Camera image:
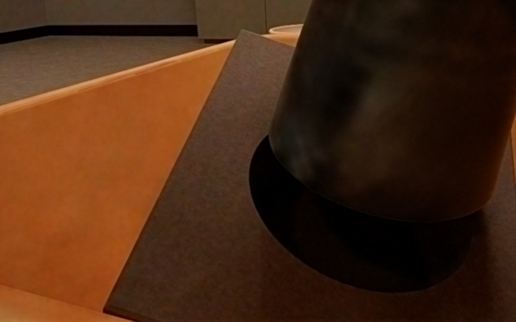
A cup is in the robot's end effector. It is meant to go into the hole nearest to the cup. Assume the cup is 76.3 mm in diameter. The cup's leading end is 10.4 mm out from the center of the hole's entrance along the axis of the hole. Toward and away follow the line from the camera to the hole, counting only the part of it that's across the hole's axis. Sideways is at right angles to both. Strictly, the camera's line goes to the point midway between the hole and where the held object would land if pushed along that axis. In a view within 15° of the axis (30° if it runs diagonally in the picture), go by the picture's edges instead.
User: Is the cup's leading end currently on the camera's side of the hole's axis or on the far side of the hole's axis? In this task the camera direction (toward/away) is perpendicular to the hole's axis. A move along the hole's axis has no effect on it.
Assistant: far side
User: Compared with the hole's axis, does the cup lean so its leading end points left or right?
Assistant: right
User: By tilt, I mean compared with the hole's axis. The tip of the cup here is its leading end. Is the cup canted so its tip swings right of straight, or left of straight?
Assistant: Right
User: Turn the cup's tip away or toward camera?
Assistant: away
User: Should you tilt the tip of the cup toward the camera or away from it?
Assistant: away
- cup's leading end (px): [380, 150]
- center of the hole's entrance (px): [361, 193]
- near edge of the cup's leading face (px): [346, 210]
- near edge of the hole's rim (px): [320, 275]
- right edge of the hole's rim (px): [470, 247]
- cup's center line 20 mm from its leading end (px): [395, 98]
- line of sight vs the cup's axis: 60 deg
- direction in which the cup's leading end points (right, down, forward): [-0.14, 0.82, 0.55]
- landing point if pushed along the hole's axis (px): [369, 171]
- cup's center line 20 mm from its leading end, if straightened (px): [402, 106]
